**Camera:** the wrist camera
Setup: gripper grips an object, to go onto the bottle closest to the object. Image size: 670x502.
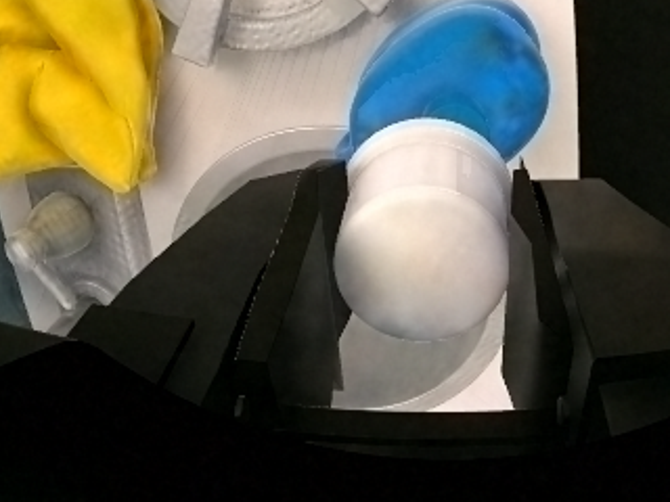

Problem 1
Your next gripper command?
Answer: Swing the object's rear end 2° further from the camera, pivoting on its leading end. Move the object 0.005 m to the right and 0.003 m further from the camera. Then guide it straight on.
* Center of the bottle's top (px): (454, 137)
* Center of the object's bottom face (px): (426, 201)
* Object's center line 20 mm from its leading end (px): (422, 258)
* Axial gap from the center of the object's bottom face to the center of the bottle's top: 0.045 m
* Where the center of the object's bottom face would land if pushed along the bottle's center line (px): (431, 124)
